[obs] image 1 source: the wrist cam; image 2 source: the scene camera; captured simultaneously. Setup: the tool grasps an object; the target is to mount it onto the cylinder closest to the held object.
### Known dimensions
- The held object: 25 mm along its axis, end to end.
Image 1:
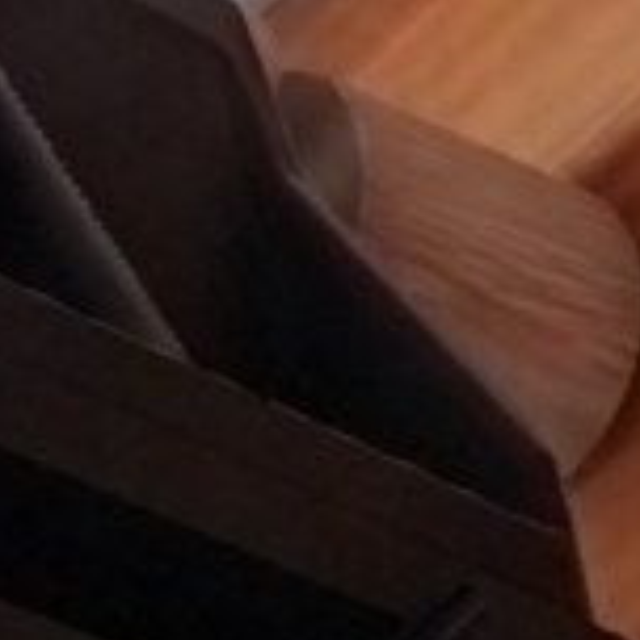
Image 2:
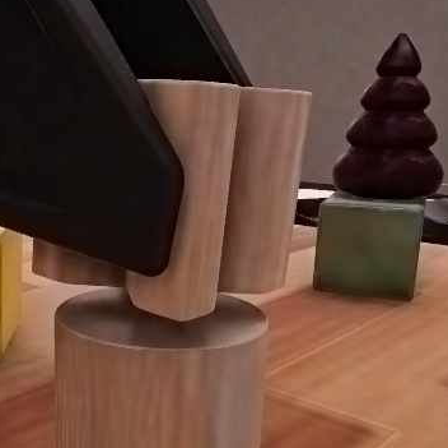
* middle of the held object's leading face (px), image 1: (201, 228)
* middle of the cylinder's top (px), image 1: (245, 239)
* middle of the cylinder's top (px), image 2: (160, 311)
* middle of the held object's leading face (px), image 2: (159, 279)
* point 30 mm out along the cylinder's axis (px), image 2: (168, 76)
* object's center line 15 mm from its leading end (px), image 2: (169, 165)
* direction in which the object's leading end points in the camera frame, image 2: [-0.07, 0.96, 0.26]
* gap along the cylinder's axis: 4 mm
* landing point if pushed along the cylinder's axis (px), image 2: (158, 310)
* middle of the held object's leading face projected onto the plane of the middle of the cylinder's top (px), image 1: (245, 245)
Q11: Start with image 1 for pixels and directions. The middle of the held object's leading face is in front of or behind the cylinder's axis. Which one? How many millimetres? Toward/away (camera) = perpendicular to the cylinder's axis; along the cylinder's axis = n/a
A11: 0 mm
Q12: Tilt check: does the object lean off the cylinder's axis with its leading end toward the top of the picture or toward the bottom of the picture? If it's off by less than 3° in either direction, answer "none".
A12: none
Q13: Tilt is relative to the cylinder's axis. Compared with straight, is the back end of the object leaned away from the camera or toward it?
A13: Away from the camera
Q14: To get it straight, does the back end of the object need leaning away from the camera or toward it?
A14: Toward the camera
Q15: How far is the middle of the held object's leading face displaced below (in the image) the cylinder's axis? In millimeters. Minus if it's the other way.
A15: 0
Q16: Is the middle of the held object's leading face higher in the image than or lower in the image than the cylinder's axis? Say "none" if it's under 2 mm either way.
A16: none
